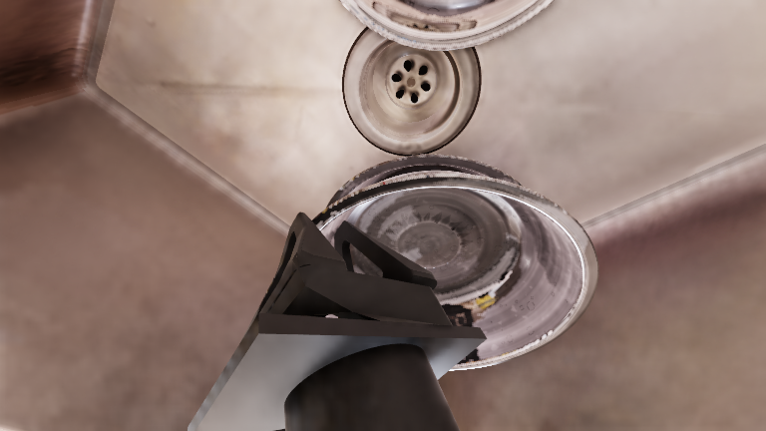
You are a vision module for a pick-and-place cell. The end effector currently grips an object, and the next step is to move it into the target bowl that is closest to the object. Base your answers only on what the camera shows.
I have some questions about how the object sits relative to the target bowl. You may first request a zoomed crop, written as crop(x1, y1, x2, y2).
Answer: crop(270, 40, 660, 430)
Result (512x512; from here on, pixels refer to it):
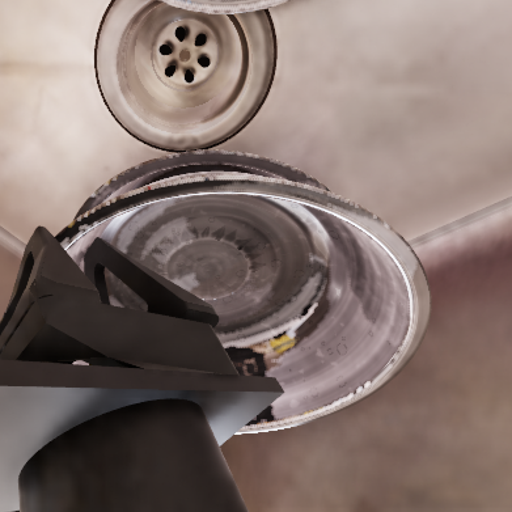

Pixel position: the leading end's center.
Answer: (206, 269)

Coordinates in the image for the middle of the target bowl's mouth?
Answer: (204, 282)

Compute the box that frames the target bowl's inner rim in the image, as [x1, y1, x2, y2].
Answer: [75, 164, 351, 357]

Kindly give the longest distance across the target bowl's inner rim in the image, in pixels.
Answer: 277 px

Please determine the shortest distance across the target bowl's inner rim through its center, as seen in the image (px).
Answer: 193 px

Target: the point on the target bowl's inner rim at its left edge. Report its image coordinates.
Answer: (77, 280)

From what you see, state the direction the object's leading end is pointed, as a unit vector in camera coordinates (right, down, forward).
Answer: [0.08, -0.60, 0.80]

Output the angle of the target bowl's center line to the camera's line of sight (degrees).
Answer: 47°

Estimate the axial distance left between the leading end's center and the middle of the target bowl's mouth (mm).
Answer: 5.3 mm

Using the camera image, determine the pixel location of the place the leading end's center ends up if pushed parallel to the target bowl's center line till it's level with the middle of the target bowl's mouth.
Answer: (206, 263)

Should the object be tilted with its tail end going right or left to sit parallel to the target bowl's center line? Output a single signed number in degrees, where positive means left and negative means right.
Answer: 2

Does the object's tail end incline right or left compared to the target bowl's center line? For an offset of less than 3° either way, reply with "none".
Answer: none

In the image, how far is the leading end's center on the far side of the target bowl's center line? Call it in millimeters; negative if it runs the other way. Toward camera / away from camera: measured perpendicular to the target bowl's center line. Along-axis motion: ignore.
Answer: -18.7

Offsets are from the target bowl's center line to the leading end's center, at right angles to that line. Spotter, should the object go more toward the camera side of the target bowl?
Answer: No

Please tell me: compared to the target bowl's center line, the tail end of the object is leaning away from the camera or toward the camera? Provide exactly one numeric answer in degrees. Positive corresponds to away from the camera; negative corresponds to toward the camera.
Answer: -2

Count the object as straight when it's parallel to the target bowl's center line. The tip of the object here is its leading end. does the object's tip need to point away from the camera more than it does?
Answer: no
